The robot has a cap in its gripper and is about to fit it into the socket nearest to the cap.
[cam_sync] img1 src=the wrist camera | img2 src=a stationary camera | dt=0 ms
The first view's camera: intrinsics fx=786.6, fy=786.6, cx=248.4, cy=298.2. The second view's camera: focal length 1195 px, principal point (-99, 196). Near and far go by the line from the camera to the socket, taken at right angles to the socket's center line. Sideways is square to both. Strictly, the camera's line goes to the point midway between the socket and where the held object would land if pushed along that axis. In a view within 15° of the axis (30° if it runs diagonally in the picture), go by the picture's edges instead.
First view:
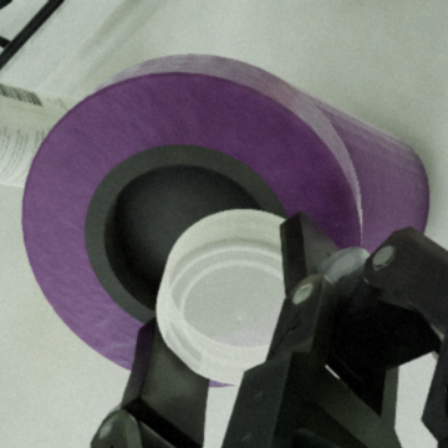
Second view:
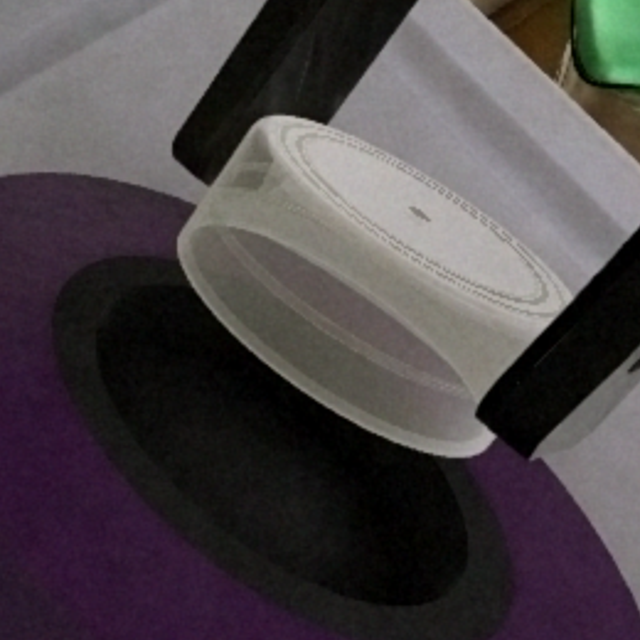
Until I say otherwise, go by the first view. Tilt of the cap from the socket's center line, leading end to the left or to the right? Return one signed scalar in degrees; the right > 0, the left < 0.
-4
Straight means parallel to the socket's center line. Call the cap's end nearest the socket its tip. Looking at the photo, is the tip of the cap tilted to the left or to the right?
To the left.
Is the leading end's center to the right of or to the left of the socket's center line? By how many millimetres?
Right, 18 mm
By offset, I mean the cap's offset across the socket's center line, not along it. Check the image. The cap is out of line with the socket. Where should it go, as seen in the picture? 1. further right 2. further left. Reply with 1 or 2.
2
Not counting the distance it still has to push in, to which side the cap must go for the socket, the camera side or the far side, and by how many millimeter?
To the camera side, 2 mm.
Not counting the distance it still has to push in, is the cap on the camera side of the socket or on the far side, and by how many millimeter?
On the far side, 2 mm.
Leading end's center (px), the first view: (245, 283)
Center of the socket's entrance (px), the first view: (188, 247)
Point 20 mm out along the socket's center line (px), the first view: (173, 280)
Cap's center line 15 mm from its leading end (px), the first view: (242, 311)
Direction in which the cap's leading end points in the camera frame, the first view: [0.05, -0.50, 0.86]
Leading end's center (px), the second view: (330, 328)
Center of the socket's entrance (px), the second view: (280, 426)
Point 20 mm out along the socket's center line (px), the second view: (385, 299)
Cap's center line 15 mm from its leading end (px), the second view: (403, 234)
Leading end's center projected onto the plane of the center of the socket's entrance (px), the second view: (305, 359)
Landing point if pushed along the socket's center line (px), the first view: (247, 273)
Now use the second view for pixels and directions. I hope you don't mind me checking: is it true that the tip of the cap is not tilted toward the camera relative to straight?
No
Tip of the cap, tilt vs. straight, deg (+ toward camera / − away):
4°
